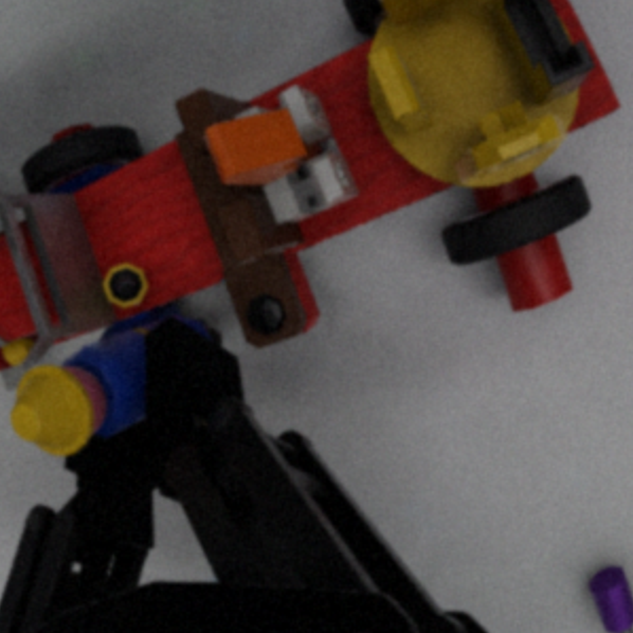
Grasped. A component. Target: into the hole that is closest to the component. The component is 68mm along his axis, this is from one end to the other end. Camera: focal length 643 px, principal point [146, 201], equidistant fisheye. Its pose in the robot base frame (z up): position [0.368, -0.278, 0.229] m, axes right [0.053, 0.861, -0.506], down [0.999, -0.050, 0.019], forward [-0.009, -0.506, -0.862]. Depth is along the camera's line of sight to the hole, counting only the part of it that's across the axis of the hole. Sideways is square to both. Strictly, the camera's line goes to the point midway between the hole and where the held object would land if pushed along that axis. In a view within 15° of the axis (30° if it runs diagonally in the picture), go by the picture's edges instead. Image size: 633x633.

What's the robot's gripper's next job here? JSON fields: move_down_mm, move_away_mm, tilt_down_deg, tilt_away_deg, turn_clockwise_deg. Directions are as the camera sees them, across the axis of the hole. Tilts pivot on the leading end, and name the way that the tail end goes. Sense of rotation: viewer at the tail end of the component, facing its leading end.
{"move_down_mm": 0.8, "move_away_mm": 1.8, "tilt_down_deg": 1, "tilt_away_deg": 0, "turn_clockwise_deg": 0}
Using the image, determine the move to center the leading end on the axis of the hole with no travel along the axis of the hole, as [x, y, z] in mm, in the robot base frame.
[1.5, -1.2, 0.0]
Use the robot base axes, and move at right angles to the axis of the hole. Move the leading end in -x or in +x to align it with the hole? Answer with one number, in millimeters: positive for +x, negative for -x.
1.5
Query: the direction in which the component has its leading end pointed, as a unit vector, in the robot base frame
[0.00, 0.01, -1.00]
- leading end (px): [214, 338]
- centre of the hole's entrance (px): [265, 315]
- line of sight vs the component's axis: 28 degrees
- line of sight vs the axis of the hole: 23 degrees
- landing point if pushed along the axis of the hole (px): [269, 310]
